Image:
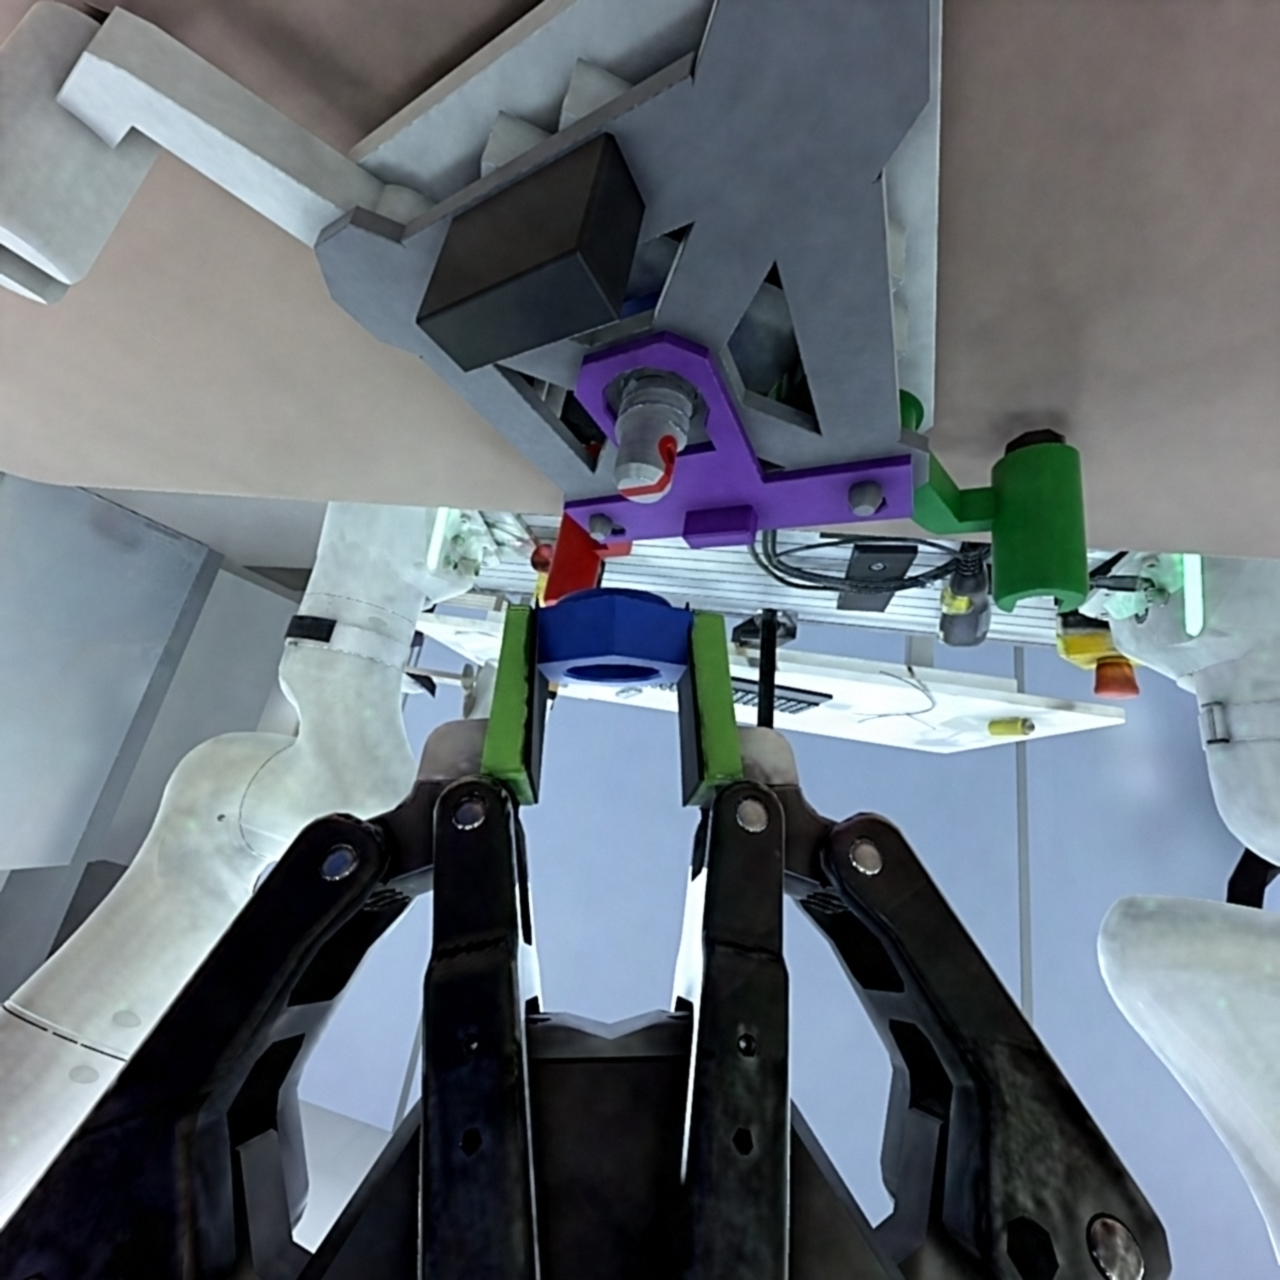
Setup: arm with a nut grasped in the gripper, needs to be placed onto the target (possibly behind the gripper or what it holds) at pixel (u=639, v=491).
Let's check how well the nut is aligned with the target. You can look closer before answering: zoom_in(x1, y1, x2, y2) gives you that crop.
zoom_in(420, 340, 830, 750)
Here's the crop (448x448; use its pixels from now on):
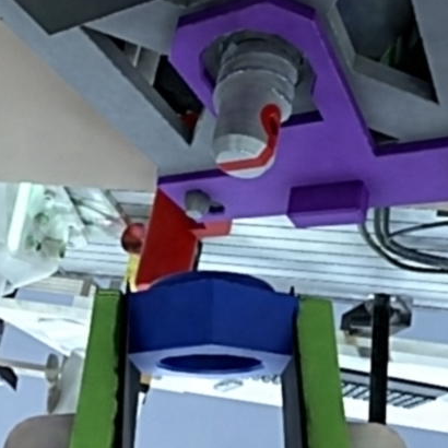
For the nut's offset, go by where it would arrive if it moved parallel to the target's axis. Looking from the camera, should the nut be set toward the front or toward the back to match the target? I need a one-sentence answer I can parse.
It should be set toward the back.
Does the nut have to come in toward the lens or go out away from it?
out
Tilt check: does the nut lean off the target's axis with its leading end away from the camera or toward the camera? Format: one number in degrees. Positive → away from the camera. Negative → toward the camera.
0.0
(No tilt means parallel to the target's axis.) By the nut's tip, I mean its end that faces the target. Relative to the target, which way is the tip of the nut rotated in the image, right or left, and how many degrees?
Left, 10.0 degrees
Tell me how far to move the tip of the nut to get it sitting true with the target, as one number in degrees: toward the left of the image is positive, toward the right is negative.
-10.0°
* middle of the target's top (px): (240, 165)
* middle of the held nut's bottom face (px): (211, 290)
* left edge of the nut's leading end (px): (145, 288)
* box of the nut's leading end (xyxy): [145, 267, 277, 309]
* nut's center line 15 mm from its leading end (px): (211, 360)
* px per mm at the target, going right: 4.1
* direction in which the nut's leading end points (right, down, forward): [0.00, -0.97, 0.25]
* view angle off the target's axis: 58.8°
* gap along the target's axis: 36 mm
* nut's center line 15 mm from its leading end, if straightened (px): (198, 359)
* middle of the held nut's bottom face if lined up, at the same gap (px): (212, 304)
